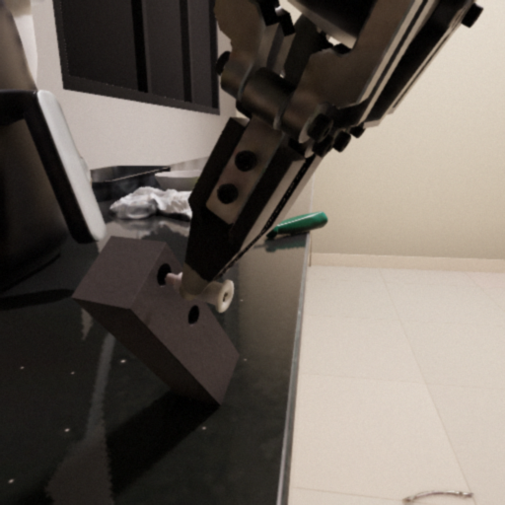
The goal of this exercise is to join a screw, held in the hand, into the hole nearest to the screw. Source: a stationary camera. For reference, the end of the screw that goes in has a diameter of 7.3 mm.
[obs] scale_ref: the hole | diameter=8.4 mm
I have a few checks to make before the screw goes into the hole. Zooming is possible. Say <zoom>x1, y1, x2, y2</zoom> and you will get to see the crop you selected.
<zoom>130, 230, 250, 350</zoom>
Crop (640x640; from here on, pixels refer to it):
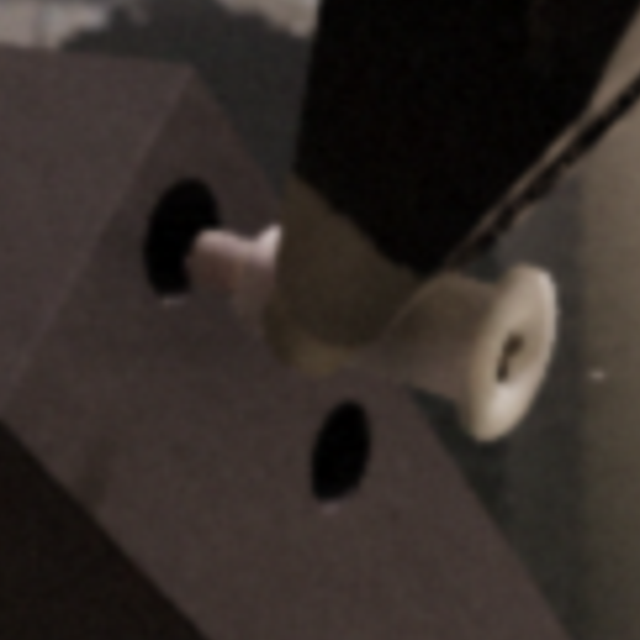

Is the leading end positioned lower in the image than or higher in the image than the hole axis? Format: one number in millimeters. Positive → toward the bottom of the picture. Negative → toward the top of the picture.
+0.8

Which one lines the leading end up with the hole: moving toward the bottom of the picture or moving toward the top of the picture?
Up

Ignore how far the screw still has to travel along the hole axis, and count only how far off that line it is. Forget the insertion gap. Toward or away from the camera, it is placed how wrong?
Too much toward the camera

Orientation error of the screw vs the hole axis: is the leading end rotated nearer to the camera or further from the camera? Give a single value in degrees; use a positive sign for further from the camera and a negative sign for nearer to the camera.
-4

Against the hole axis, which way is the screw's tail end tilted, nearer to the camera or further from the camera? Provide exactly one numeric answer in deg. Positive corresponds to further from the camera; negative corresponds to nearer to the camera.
+4

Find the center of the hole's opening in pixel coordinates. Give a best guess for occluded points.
(183, 240)

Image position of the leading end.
(198, 254)

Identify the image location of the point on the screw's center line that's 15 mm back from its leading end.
(398, 318)

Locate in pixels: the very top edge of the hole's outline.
(194, 178)

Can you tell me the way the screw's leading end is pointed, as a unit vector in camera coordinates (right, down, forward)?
[-0.90, -0.25, 0.35]

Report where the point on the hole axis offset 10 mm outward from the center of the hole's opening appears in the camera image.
(311, 260)

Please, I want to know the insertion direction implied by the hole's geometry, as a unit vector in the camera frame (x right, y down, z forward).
[-0.91, -0.11, 0.40]

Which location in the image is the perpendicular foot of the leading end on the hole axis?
(217, 246)

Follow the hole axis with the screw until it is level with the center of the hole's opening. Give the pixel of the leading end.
(163, 249)
